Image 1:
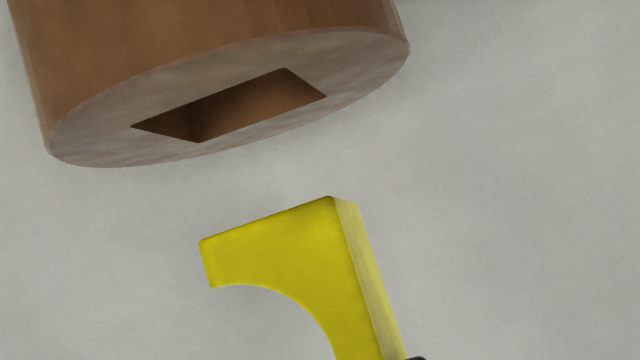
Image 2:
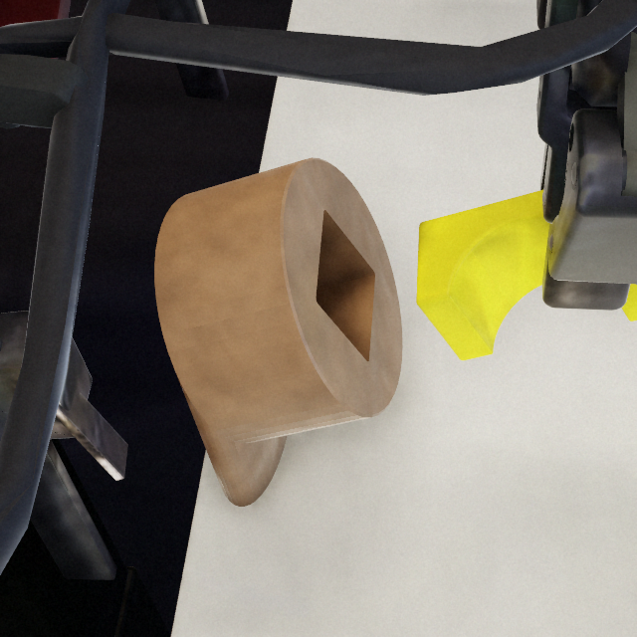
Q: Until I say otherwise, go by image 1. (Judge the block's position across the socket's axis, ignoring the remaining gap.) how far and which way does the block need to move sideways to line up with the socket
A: 2.8 mm left

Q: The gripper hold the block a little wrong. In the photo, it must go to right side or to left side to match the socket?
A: Left side

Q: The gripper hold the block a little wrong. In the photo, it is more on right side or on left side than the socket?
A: Right side

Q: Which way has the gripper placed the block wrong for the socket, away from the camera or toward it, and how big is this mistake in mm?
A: Away from the camera, 11.3 mm.

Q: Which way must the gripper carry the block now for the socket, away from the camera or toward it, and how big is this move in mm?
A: Toward the camera, 11.3 mm.
